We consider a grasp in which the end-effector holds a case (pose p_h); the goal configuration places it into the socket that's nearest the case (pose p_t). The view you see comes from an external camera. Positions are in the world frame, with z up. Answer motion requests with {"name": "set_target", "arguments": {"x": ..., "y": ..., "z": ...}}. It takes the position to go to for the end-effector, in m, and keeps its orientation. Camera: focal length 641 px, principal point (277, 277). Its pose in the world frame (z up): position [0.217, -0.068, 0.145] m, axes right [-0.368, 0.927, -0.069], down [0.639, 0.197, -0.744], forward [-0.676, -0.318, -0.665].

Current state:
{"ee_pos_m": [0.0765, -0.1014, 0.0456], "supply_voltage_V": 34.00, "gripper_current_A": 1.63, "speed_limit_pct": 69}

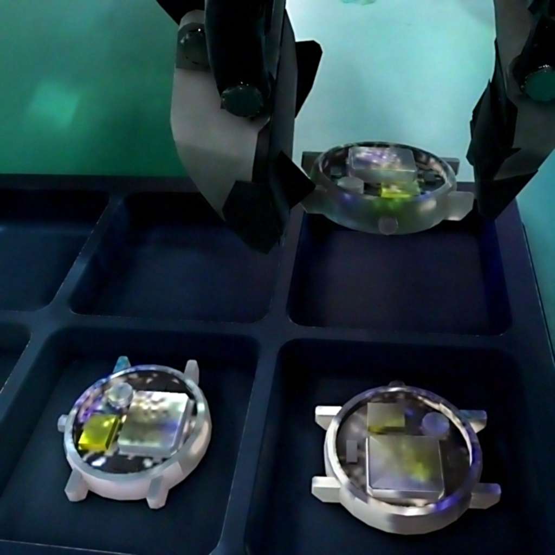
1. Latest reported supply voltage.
34.00 V
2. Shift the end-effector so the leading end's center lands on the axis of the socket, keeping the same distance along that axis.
{"name": "set_target", "arguments": {"x": 0.0615, "y": -0.0990, "z": 0.0456}}
